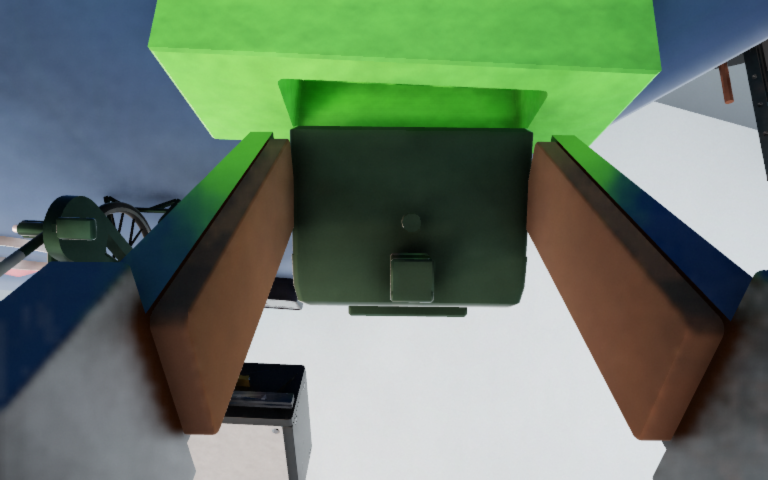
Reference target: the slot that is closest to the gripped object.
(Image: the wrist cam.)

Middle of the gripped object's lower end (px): [409, 132]
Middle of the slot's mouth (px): [409, 112]
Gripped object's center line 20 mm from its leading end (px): [408, 239]
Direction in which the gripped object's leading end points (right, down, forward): [0.01, -1.00, -0.09]
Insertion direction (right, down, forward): [0.04, -0.96, 0.27]
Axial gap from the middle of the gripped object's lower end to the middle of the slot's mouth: 4.0 mm
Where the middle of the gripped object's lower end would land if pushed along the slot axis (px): [410, 113]
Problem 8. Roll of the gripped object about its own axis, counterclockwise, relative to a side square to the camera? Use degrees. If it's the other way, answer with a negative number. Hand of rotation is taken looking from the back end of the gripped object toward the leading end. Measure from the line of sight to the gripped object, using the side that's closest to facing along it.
-3
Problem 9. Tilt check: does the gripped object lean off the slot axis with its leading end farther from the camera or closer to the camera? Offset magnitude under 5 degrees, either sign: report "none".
Closer
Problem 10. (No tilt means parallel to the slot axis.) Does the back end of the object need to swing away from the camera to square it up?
No
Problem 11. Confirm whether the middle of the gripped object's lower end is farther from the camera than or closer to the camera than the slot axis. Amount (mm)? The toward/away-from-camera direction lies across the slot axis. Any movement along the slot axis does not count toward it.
0.2 mm farther
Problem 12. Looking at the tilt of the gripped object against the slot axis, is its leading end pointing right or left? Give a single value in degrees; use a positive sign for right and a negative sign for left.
-1
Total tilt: 20 degrees
